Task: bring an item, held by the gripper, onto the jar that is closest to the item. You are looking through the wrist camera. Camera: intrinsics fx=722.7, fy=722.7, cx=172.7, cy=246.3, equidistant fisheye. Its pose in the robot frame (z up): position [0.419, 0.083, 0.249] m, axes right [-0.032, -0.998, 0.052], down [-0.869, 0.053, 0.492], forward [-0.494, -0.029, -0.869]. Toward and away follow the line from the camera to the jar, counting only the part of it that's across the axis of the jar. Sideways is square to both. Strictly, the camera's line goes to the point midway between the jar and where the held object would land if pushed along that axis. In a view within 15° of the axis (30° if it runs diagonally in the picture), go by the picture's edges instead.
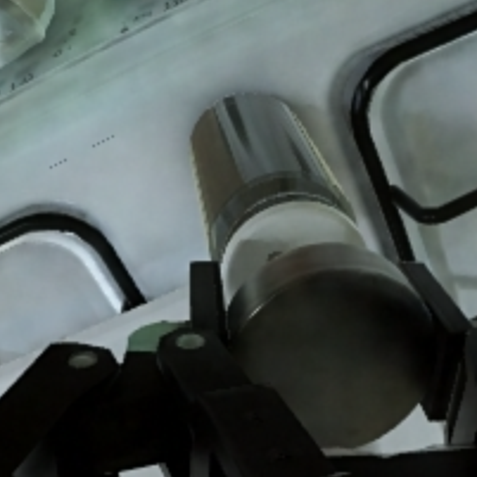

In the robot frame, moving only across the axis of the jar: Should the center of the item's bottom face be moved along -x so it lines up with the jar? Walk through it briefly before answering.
Move right ≈ -0.4 mm, along [0.35, -0.94, 0.00]
Move farther from the camera ≈ 7.7 mm, along [-0.94, -0.35, 0.00]
x: -0.4 × 0.35 + 7.7 × -0.94 = -7.4 mm
=> yes

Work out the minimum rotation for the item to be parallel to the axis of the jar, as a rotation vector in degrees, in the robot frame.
[2, -7, 0]

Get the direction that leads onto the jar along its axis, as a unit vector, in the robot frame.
[0.00, 0.00, -1.00]

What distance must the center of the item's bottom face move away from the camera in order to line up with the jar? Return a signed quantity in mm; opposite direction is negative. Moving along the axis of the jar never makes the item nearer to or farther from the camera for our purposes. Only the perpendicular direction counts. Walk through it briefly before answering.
Leading end at [321, 335], jar at [298, 278]
Gap along the axis ≈ 34.6 mm
Pushed straight on, it lands at [291, 254]
Its miss has a component of 25.0 px closer to the camera
Scale that way ≈ 3.26 px/mm
Offset = 25.0 / 3.26 = 7.7 mm
=> 7.7

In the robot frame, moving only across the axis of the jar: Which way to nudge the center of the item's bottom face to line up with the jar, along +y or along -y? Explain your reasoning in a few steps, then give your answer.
Move right ≈ -0.4 mm, along [0.35, -0.94, 0.00]
Move farther from the camera ≈ 7.7 mm, along [-0.94, -0.35, 0.00]
y: -0.4 × -0.94 + 7.7 × -0.35 = -2.3 mm
=> -y

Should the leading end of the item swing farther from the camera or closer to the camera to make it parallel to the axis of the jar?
closer

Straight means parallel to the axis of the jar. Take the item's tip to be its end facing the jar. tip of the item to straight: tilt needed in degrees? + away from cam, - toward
-8°

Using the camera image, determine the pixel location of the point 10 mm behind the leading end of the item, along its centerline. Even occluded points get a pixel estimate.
[330, 360]

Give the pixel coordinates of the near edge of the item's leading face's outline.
[289, 248]

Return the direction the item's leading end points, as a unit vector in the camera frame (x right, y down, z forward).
[-0.01, -0.38, 0.92]

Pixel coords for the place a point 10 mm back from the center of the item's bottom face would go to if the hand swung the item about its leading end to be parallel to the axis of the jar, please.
[332, 365]

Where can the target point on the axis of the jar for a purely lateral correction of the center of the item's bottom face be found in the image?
[328, 361]
